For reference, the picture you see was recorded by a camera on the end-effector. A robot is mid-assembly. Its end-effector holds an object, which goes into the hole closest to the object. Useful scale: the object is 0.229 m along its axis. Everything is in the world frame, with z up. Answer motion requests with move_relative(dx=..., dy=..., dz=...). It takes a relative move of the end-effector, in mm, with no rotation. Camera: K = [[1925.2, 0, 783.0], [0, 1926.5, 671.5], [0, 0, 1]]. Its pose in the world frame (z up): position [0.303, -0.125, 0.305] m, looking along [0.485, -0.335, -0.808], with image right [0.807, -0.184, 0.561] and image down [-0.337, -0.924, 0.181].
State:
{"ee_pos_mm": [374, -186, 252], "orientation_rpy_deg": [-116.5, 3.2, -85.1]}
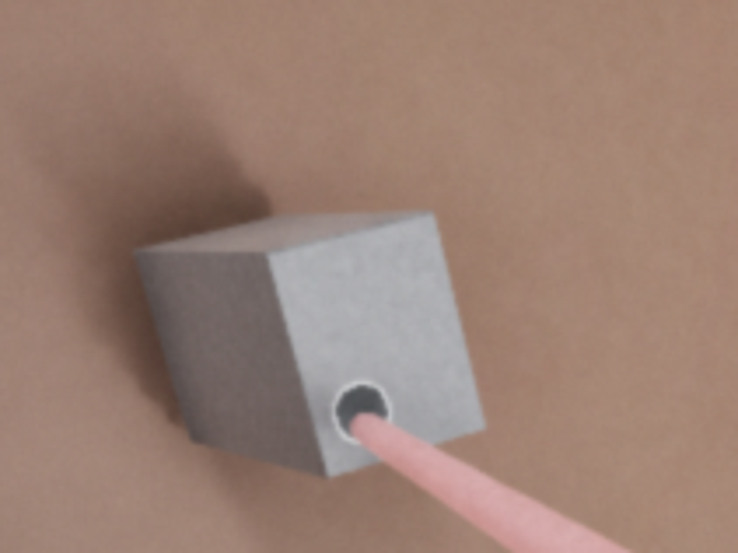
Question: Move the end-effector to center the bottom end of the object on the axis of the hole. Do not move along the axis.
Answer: move_relative(dx=1, dy=1, dz=0)
